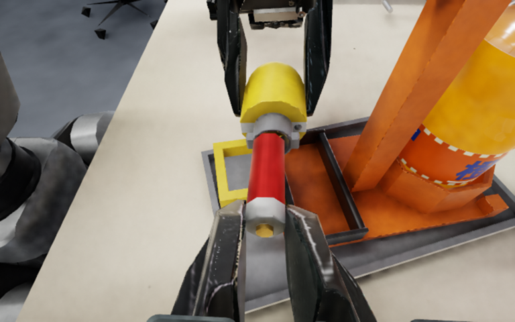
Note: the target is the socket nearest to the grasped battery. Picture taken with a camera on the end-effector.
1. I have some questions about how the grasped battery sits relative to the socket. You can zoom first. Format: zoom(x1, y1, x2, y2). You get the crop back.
zoom(180, 30, 380, 230)
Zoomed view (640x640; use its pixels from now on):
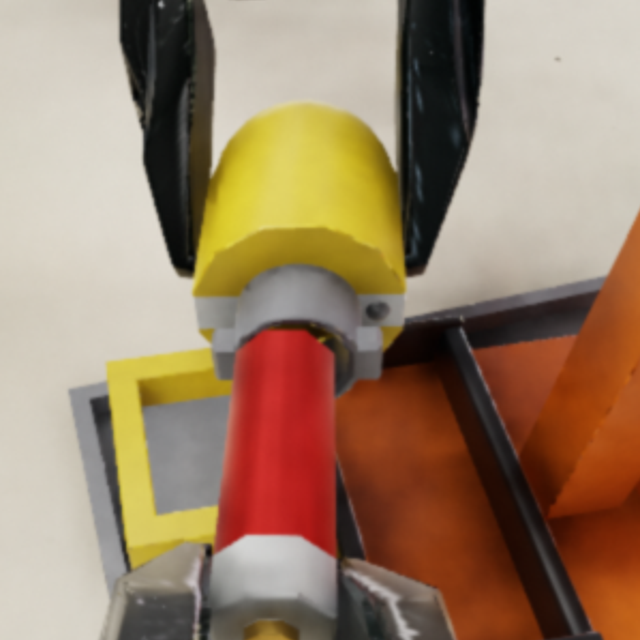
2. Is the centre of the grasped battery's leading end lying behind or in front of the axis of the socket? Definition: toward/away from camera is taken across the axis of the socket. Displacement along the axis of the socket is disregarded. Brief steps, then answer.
Leading end at (285, 364), socket at (296, 365)
Gap along the axis ≈ 4.6 mm
Pushed straight in, it lands at (286, 341)
Its miss has a component of 23.5 px toward the viewer
Scale that way ≈ 4.66 px/mm
Offset = 23.5 / 4.66 = 5.0 mm
=> in front
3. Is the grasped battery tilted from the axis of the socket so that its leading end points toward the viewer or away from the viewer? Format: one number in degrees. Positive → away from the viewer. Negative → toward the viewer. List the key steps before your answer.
Leading end at (285, 364)
30 mm back along its center line: (276, 530)
If it were straight, that would be at (275, 542)
The difference has a component of 10.9 px toward the viewer
At about 4.43 px/mm, that's 10.9 / 4.43 = 2.5 mm
Its tail end leans asin(2.5 / 30) = 5° that way, so its leading end points away from the viewer
=> 5
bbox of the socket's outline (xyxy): [242, 326, 350, 401]
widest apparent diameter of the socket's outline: 108 px
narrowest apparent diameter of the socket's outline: 75 px
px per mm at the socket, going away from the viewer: 4.5
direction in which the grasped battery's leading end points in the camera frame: [0.06, -0.71, 0.70]
